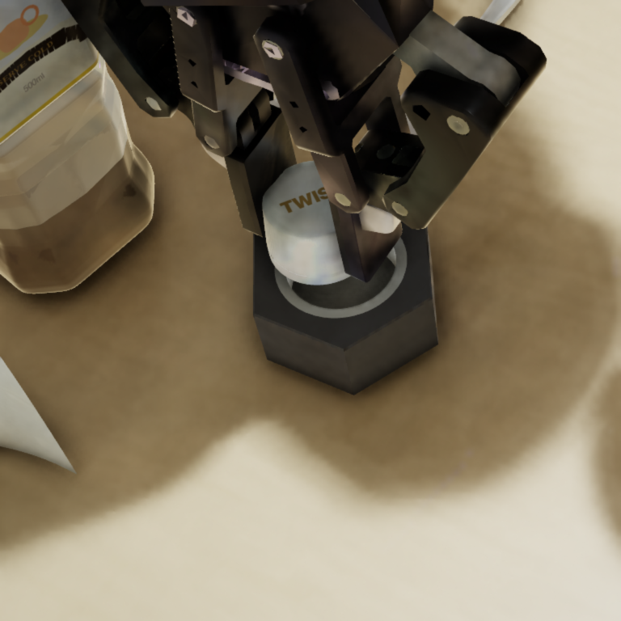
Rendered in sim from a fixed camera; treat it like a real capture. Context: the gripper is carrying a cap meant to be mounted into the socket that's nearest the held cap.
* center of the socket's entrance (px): [340, 263]
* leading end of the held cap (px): [321, 242]
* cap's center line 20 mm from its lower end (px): [314, 201]
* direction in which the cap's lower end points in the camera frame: [0.11, 0.56, 0.82]
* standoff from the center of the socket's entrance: 3.6 mm
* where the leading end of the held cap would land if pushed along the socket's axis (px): [323, 249]
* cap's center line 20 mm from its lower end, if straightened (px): [312, 202]

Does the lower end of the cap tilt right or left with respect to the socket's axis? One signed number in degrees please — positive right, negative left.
-2

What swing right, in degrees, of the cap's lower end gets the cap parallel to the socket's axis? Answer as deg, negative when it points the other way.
2

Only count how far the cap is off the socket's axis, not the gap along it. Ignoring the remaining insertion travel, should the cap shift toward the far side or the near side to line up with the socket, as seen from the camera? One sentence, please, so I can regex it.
It should shift toward the near side.

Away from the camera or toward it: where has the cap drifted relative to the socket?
Away from it
